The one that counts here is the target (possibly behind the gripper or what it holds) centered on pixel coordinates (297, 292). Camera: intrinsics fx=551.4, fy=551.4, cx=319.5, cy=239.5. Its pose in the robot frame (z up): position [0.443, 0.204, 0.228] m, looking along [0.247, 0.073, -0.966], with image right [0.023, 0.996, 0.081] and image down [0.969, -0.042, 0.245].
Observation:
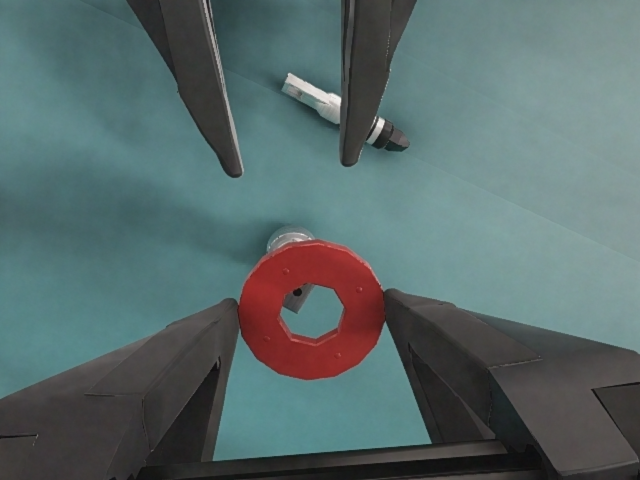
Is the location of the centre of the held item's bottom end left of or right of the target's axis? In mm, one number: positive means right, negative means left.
4
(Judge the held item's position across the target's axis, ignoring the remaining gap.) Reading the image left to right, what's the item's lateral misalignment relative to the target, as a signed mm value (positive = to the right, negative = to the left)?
+4 mm
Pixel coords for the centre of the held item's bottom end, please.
(311, 308)
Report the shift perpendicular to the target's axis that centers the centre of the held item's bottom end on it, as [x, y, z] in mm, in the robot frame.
[0.4, -3.7, 0.0]
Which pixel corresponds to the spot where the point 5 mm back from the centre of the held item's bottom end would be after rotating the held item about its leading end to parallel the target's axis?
(312, 314)
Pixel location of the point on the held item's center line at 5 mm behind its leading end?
(312, 315)
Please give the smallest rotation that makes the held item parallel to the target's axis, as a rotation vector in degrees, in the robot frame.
[-2, -2, 0]
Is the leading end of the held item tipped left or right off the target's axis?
right
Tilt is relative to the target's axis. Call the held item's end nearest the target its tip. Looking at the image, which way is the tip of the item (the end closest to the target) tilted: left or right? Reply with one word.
right
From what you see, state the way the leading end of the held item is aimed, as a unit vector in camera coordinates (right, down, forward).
[-0.05, -0.28, 0.96]
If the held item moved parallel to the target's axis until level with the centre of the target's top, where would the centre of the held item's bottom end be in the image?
(308, 290)
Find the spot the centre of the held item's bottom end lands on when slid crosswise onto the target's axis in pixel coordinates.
(299, 310)
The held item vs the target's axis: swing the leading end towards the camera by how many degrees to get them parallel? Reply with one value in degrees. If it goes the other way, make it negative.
-1.9
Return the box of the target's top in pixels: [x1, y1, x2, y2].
[277, 269, 317, 314]
